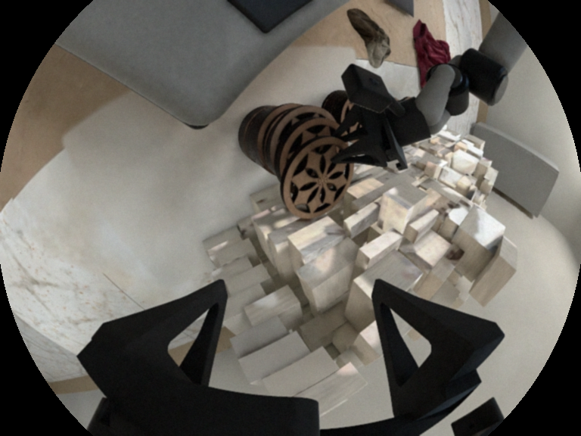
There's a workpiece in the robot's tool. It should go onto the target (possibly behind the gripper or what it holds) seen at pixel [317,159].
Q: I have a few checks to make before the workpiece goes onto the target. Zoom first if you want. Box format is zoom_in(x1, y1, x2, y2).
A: zoom_in(220, 50, 420, 250)
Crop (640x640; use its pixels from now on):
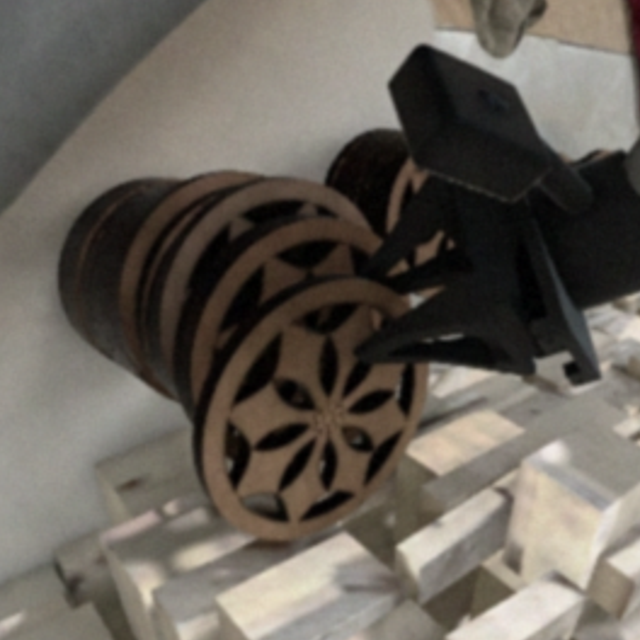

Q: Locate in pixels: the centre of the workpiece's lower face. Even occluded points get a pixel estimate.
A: x=316, y=410

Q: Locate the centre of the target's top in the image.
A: x=313, y=352

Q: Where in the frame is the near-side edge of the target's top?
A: x=213, y=291

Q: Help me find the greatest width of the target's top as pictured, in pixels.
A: 268

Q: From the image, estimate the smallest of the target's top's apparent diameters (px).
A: 205

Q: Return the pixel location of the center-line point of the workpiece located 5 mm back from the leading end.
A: x=322, y=414

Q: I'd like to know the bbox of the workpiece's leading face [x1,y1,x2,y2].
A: [192, 273, 416, 530]

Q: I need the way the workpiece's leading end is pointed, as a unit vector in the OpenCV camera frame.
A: [-0.51, -0.53, 0.68]

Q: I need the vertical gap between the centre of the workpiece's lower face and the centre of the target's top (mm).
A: 19.3

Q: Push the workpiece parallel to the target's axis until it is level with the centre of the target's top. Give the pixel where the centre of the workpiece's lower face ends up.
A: x=293, y=395

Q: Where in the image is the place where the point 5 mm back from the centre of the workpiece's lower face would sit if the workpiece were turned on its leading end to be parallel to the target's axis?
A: x=322, y=414

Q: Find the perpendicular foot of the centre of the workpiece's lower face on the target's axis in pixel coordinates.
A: x=337, y=365

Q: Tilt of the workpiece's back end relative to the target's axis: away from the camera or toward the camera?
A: Away
